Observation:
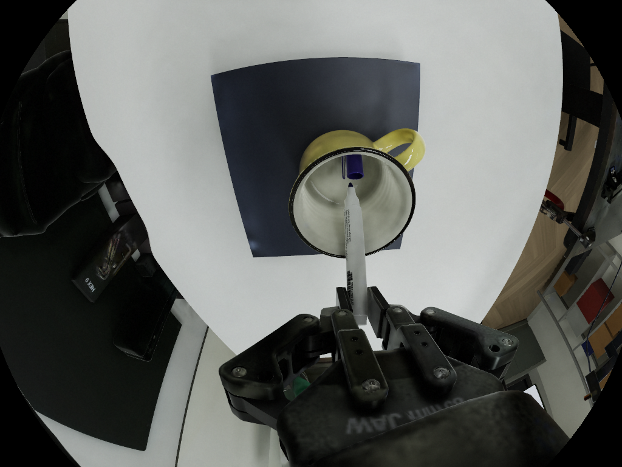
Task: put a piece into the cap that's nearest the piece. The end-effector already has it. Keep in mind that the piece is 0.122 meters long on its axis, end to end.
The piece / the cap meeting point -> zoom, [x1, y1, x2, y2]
[310, 130, 410, 230]
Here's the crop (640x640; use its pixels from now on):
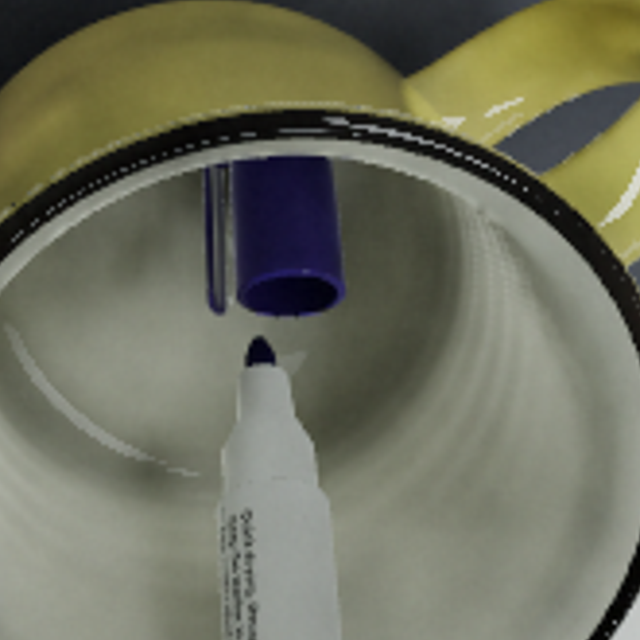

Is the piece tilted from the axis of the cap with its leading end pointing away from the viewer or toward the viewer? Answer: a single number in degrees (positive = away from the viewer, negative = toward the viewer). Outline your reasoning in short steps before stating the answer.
If it were straight, the piece would be seen about 66° from end-on
It's seen about 52° from end-on
Its back end leans 66 - 52 = 14° toward the viewer, so its leading end points away from the viewer
=> 14

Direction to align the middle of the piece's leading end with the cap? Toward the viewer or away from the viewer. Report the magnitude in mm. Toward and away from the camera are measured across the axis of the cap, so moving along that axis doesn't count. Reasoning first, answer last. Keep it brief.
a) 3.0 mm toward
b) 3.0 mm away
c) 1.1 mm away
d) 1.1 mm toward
Leading end at (258, 337), cap at (291, 295)
Gap along the axis ≈ 4.9 mm
Pushed straight in, it lands at (256, 306)
Its miss has a component of 8.9 px away from the viewer
Scale that way ≈ 2.97 px/mm
Offset = 8.9 / 2.97 = 3.0 mm
=> a

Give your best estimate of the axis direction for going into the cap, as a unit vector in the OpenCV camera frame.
[0.00, -0.98, 0.19]

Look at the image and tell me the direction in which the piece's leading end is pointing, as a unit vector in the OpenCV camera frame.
[0.03, -0.90, 0.44]

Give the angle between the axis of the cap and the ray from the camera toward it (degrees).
65 deg
